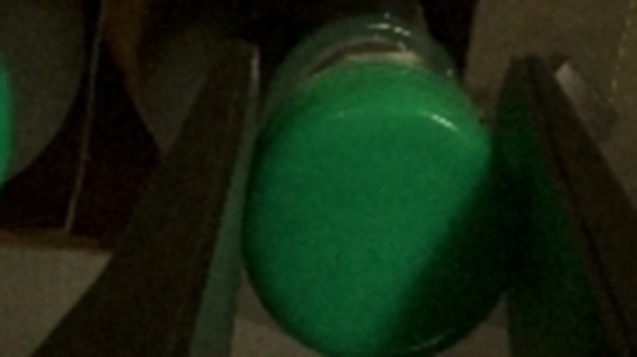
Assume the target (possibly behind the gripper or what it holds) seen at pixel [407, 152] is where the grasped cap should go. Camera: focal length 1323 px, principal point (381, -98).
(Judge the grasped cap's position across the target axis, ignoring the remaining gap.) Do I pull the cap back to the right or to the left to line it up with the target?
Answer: right
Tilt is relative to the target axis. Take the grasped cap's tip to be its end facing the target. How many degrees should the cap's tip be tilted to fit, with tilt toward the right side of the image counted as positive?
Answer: -14°
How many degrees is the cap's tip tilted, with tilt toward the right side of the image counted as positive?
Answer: 14°
